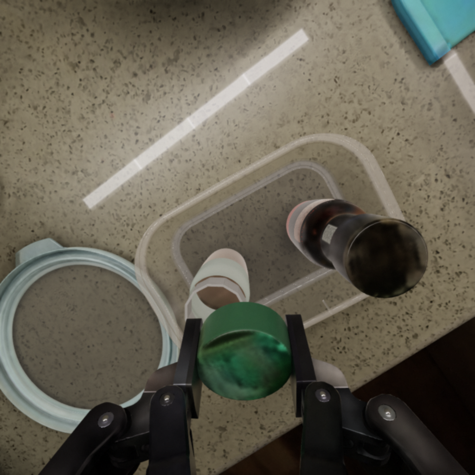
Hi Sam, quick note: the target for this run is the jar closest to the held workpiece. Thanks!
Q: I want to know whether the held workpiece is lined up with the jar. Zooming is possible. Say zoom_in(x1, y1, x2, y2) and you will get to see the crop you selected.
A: zoom_in(140, 220, 360, 440)
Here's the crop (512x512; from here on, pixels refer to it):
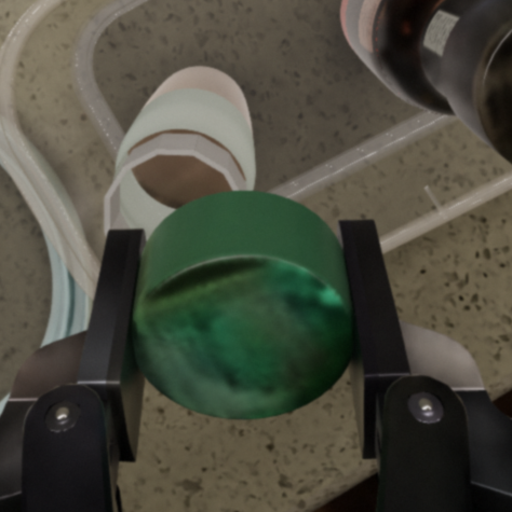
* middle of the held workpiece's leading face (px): (242, 273)
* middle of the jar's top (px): (174, 217)
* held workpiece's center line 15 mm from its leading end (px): (242, 334)
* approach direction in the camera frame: [0.03, -0.14, 0.99]
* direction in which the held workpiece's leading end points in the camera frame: [0.02, -0.44, 0.90]
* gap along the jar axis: 33.1 mm
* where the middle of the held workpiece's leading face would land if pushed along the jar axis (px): (243, 210)
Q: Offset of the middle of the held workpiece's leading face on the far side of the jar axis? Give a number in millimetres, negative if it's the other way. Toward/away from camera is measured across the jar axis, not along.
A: -4.5
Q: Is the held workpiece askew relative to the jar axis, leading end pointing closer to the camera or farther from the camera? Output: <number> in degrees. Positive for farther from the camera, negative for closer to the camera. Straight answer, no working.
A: -17.8
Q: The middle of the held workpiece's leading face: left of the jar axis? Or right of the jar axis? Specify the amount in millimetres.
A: right, 16.7 mm
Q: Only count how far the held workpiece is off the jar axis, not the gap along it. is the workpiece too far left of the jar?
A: no
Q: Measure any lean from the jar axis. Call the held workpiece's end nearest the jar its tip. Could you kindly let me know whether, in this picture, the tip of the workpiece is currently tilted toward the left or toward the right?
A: The tip is tilted toward the left.
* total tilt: 18.0°
